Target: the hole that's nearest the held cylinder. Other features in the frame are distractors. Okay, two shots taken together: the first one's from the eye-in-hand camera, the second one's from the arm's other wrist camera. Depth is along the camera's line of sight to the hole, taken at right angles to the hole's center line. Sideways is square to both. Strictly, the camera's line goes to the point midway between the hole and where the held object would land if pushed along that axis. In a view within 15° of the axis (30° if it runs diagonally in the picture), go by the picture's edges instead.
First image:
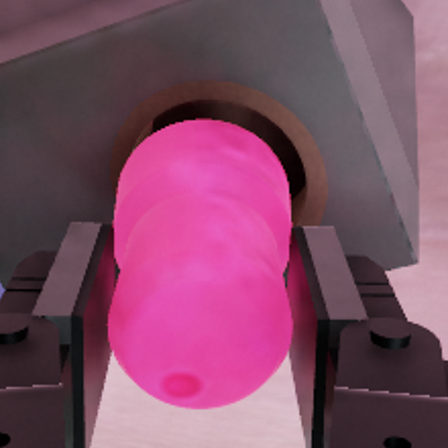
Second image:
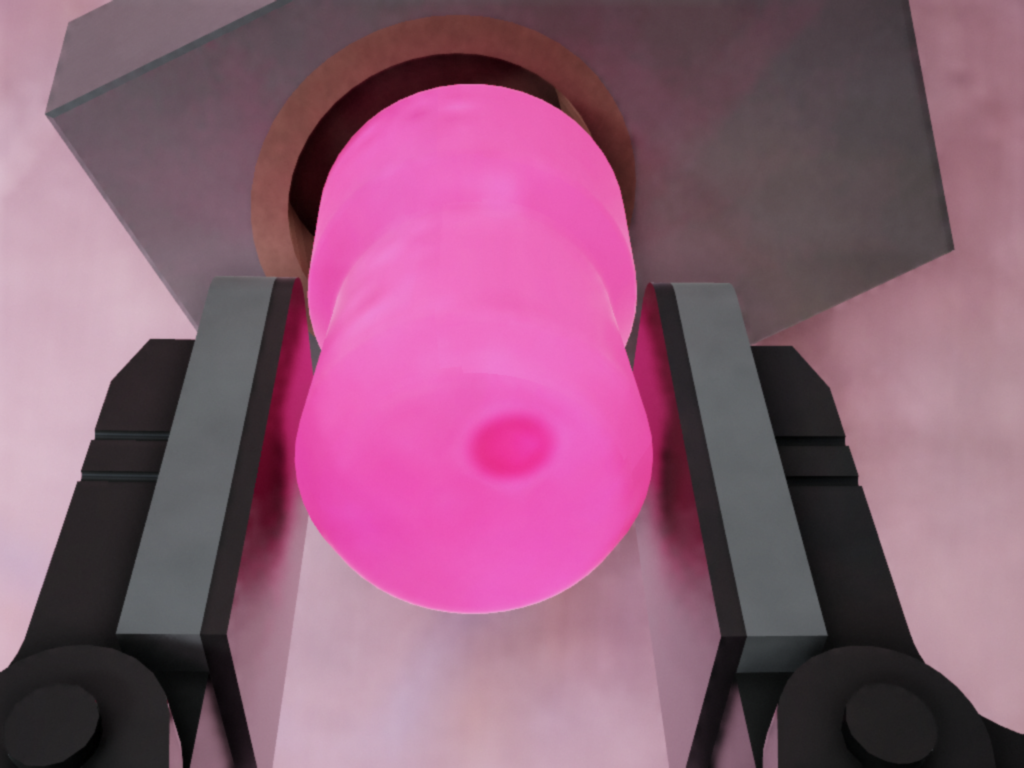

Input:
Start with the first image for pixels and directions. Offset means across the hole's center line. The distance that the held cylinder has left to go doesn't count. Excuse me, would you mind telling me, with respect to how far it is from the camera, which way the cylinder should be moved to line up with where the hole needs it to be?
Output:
Nearer the camera

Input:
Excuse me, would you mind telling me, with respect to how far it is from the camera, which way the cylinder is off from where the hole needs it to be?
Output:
Too far from the camera

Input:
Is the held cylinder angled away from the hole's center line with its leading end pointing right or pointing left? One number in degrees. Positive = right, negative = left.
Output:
-10

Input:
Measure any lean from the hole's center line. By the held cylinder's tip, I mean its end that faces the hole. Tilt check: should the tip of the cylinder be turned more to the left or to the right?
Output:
right

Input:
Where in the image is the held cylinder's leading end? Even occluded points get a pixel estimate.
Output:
(203, 192)

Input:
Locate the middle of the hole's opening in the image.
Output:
(216, 182)

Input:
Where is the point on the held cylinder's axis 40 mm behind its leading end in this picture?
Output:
(200, 315)

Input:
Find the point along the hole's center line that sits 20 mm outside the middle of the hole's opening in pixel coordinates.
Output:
(195, 234)

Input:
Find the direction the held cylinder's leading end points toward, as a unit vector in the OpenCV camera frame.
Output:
[-0.01, -0.42, 0.91]

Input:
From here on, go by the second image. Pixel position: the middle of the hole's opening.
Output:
(449, 210)

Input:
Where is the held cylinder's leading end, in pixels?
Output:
(472, 223)

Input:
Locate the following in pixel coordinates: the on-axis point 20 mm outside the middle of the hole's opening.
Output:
(486, 297)

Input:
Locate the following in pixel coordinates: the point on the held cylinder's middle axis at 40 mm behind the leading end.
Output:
(474, 440)

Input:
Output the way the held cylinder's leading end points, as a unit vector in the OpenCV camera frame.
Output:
[-0.03, -0.56, 0.83]

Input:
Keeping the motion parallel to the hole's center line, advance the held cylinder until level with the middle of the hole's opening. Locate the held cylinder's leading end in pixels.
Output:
(465, 207)

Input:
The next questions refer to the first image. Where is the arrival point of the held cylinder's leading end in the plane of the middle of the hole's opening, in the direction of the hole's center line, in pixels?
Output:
(207, 182)

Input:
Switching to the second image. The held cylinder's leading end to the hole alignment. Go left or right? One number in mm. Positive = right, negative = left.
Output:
-1.7

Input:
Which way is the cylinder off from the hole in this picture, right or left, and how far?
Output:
Right, 1.7 mm
